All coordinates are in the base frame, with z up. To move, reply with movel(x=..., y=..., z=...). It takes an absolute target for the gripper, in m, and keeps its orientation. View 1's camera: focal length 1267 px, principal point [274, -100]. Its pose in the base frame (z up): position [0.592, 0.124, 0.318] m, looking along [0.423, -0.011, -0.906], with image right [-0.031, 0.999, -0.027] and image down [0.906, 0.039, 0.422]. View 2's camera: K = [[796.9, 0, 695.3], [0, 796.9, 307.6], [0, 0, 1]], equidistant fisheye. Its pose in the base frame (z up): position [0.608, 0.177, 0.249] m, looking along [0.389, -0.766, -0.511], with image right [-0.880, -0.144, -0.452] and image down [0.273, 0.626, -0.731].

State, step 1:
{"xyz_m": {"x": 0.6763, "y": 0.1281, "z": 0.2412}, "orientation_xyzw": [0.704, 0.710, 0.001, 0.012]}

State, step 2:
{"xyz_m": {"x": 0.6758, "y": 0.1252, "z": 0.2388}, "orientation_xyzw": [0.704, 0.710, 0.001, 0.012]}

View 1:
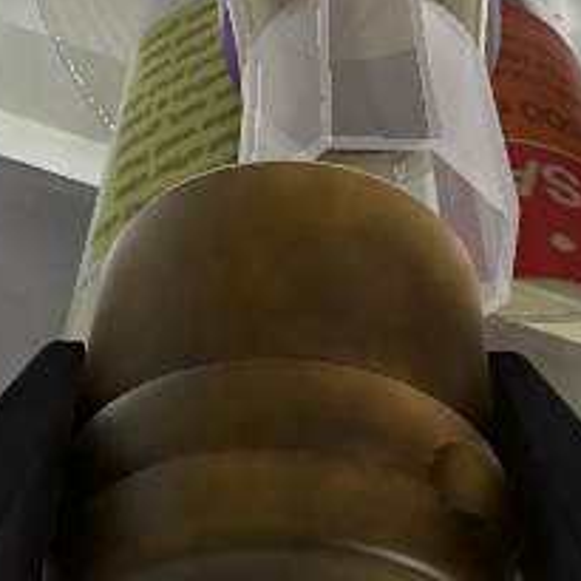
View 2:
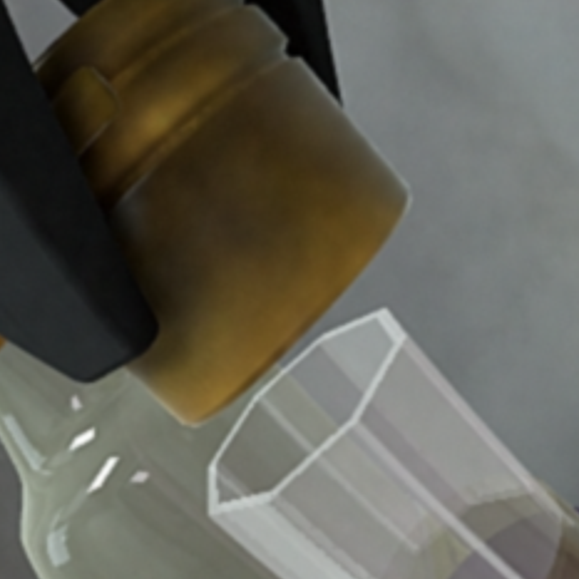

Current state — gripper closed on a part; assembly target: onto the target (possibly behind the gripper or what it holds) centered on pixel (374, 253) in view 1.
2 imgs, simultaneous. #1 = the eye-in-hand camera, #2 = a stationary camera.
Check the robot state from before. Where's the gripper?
{"x": 0.6758, "y": 0.1252, "z": 0.2388}
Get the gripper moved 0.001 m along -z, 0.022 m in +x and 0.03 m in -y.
movel(x=0.6978, y=0.0952, z=0.2378)
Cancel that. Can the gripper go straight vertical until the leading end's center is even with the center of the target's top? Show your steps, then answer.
Now at {"x": 0.6758, "y": 0.1252, "z": 0.2388}
Move by {"x": 0.0000, "y": 0.0000, "z": -0.0067}
x: 0.6758 + 0.0000 = 0.6758
y: 0.1252 + 0.0000 = 0.1252
z: 0.2388 - 0.0067 = 0.2321
=> movel(x=0.6758, y=0.1252, z=0.2321)
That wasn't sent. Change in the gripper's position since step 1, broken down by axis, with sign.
{"x": -0.0005, "y": -0.0029, "z": -0.0024}
